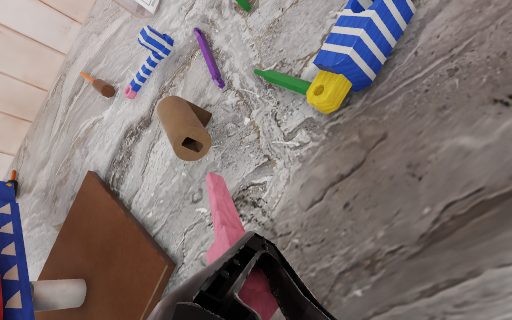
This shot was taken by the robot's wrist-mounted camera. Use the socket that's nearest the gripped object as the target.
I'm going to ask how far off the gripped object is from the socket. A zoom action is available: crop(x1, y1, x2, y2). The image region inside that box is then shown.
crop(140, 90, 280, 230)
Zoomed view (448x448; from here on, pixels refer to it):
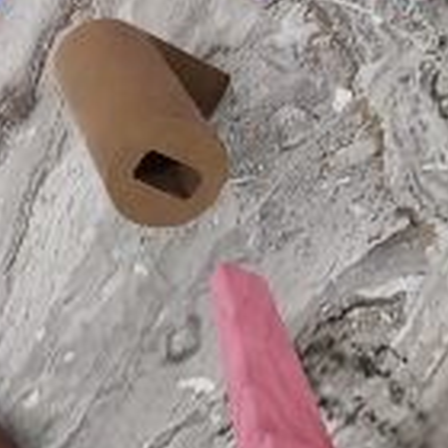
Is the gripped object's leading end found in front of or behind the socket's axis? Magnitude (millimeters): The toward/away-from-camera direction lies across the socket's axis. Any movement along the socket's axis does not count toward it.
7.1 mm behind
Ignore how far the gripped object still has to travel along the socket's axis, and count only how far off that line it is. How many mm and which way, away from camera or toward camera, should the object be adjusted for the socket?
7.1 mm toward the camera.
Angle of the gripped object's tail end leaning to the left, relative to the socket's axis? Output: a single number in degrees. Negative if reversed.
7
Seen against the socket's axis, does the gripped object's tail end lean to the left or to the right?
left
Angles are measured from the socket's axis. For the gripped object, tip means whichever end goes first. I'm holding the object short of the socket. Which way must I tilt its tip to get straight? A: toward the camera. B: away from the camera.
A
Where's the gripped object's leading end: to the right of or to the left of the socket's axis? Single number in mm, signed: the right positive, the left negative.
1.1
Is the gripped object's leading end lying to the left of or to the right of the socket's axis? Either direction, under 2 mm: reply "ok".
ok
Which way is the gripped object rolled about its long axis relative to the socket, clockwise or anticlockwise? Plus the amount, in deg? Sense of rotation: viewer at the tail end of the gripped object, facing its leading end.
5° anticlockwise
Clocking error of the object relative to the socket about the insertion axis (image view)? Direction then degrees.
CCW 5 deg
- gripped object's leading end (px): (237, 280)
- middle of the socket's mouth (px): (169, 175)
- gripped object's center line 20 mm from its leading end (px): (254, 337)
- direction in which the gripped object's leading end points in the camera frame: [-0.26, -0.43, 0.86]
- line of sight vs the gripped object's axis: 30°
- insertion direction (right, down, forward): [-0.43, -0.50, 0.75]
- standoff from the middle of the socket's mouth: 31.9 mm
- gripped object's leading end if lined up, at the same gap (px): (216, 257)
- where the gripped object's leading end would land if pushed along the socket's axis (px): (188, 198)
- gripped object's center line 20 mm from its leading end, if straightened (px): (275, 344)
